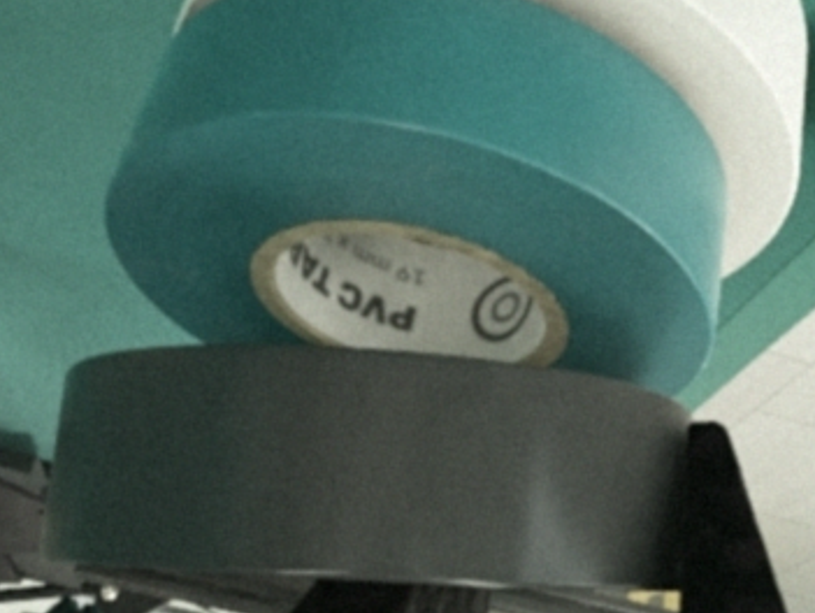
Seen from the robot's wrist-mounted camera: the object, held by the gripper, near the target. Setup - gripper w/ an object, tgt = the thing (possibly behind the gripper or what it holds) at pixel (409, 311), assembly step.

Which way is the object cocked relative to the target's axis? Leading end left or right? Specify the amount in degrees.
left, 9°
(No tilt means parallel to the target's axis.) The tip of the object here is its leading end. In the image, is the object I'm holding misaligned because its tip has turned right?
No
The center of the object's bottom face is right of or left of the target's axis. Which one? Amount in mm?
right, 0.4 mm
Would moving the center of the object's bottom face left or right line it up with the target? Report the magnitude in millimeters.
left, 0.4 mm
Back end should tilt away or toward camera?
toward
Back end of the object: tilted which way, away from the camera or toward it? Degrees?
Away from the camera, 14°
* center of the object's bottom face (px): (390,401)
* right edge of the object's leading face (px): (680,423)
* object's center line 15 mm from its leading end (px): (379,539)
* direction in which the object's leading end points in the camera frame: [0.05, -0.98, 0.21]
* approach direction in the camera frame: [0.16, -0.87, 0.47]
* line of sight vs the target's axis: 63°
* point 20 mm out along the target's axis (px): (369,472)
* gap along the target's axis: 11.6 mm
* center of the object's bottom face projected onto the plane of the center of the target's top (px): (413,311)
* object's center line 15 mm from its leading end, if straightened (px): (358,530)
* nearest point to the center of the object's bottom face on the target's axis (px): (387,402)
